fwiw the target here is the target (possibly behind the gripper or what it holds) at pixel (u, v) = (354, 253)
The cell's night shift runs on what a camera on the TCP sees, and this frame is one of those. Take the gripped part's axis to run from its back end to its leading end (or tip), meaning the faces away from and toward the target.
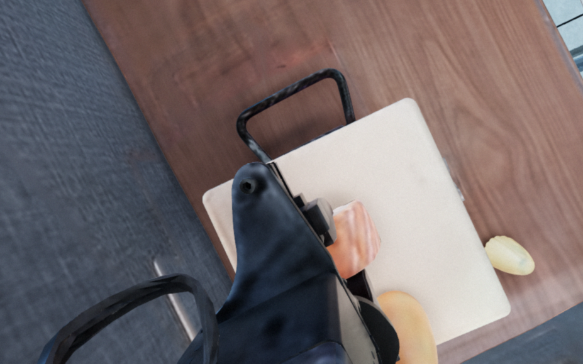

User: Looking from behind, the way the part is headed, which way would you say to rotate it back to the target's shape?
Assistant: Clockwise.

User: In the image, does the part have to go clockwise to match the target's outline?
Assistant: Yes.

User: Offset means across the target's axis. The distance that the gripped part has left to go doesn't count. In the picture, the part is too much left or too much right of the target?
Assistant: Too much left

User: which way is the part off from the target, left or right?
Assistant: left

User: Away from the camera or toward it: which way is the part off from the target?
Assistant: toward
